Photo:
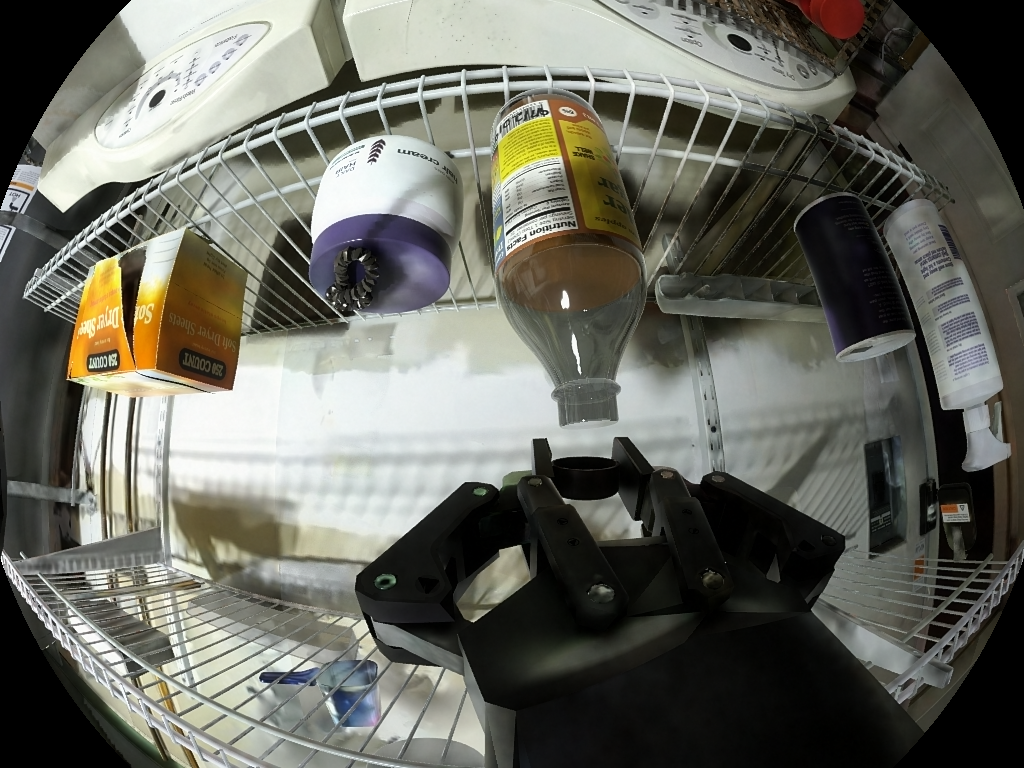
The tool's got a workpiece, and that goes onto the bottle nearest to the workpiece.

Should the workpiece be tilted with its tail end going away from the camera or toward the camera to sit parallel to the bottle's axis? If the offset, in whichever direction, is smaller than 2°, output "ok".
Toward
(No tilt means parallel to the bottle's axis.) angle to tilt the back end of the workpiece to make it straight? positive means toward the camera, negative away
+14°
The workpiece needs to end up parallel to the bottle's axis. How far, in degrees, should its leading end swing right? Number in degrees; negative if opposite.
-5
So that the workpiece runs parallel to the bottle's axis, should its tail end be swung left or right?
Right
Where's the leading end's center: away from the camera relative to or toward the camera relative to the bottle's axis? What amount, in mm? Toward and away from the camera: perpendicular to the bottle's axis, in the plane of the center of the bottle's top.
Unclear from this view: probably between 2.0 mm away and 15.0 mm away. A closer look or another angle would help.
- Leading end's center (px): (585,462)
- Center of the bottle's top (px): (588,425)
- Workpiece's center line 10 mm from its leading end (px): (584,485)
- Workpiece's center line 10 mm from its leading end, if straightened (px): (586,485)
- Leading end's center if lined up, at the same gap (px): (591,461)
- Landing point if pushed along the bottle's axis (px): (582,429)
